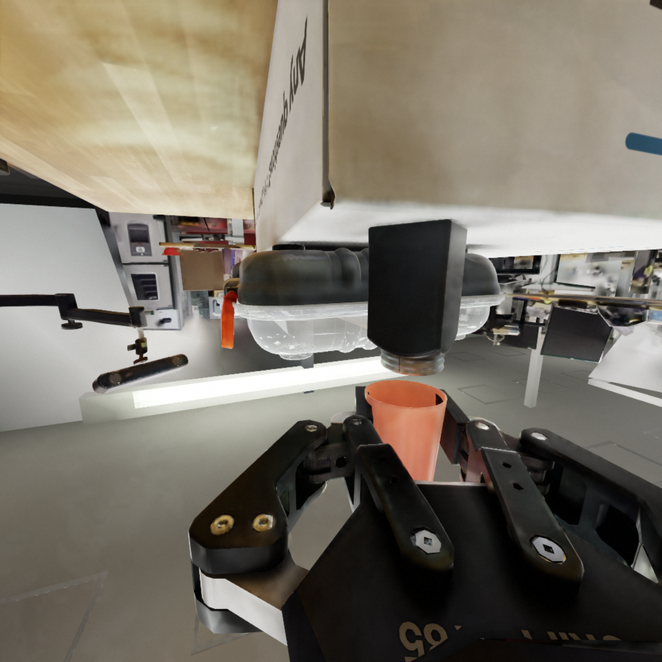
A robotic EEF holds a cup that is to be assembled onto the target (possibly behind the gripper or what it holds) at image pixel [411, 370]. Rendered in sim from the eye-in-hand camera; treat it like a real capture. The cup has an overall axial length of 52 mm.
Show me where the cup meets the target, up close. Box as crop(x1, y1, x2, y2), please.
crop(350, 320, 500, 470)
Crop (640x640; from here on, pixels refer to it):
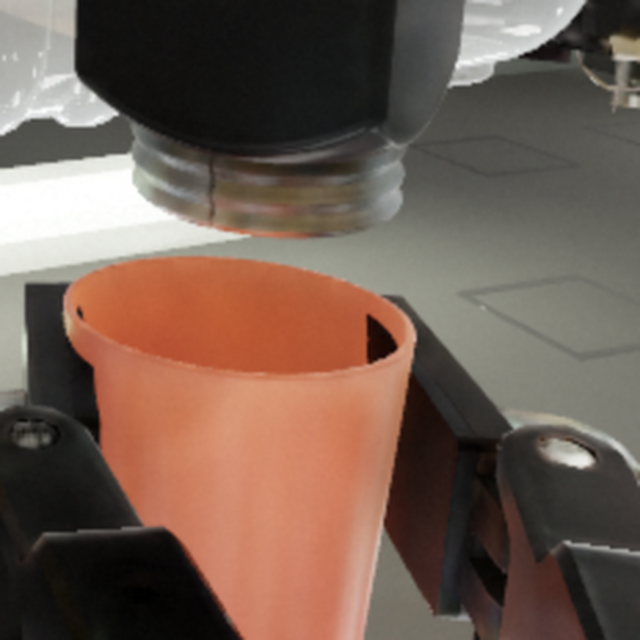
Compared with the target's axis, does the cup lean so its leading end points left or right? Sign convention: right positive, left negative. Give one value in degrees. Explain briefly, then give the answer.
Leading end at [234, 304]
30 mm back along its center line: [225, 540]
If it were straight, that would be at [222, 530]
The difference has a component of 3.9 px right
At about 8.44 px/mm, that's 3.9 / 8.44 = 0.5 mm
Its back end leans asin(0.5 / 30) = 1° that way, so its leading end points left
Final answer: -1
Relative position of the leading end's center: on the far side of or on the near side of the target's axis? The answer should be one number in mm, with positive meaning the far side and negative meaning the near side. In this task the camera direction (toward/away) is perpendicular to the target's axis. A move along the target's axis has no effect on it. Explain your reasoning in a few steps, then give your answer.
Leading end at [234, 304], target at [264, 214]
Gap along the axis ≈ 10.7 mm
Pushed straight on, it lands at [238, 219]
Its miss has a component of 6.8 px to the near side
Scale that way ≈ 2.77 px/mm
Offset = 6.8 / 2.77 = 2.5 mm
Final answer: -2.5
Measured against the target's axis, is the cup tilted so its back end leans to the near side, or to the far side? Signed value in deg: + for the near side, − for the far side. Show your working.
Leading end at [234, 304]
30 mm back along its center line: [225, 540]
If it were straight, that would be at [222, 530]
The difference has a component of 10.2 px to the near side
At about 4.67 px/mm, that's 10.2 / 4.67 = 2.2 mm
Its back end leans asin(2.2 / 30) = 4° that way, so its leading end points to the far side
Final answer: 4
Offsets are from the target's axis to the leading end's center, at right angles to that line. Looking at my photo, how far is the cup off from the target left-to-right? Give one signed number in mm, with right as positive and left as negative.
-2.8 mm
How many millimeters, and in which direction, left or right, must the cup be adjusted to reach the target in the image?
2.8 mm, right
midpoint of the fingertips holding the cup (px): [203, 352]
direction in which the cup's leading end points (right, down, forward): [0.00, -0.99, -0.13]
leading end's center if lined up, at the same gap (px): [259, 299]
